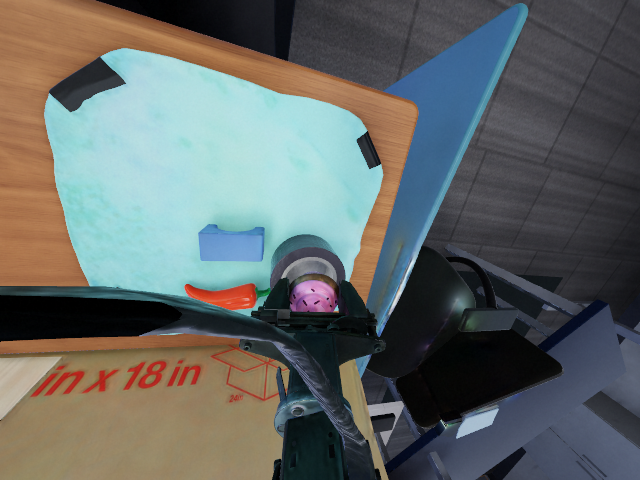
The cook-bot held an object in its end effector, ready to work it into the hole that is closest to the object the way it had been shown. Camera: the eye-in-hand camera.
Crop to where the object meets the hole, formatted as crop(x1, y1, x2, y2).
crop(260, 250, 370, 360)
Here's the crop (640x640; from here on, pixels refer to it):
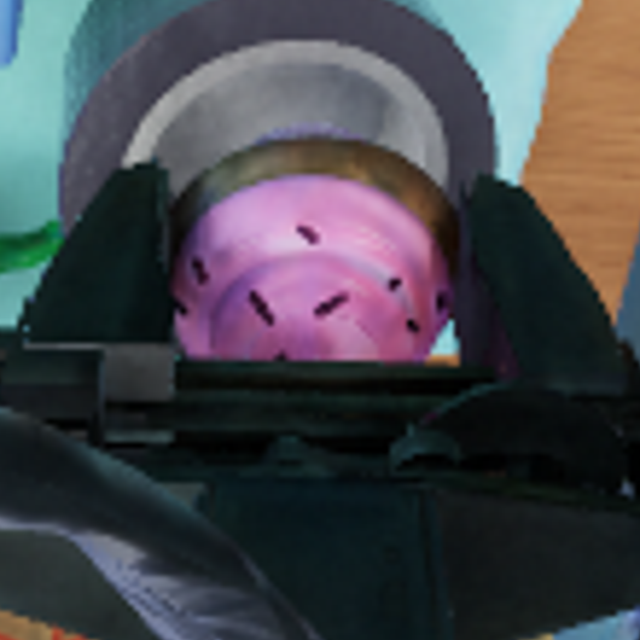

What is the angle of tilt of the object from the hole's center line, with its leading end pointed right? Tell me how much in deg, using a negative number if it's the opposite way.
9

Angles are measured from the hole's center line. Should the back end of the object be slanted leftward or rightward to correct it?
It should be slanted rightward.

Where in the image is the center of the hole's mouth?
(286, 188)

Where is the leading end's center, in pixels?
(309, 191)

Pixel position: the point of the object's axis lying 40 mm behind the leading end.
(312, 339)

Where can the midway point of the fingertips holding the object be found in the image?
(312, 228)

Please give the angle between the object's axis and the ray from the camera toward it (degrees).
34°

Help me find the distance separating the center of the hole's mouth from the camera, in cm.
22.3 cm

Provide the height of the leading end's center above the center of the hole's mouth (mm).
2.6 mm

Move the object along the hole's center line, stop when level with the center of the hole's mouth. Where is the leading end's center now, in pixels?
(306, 183)
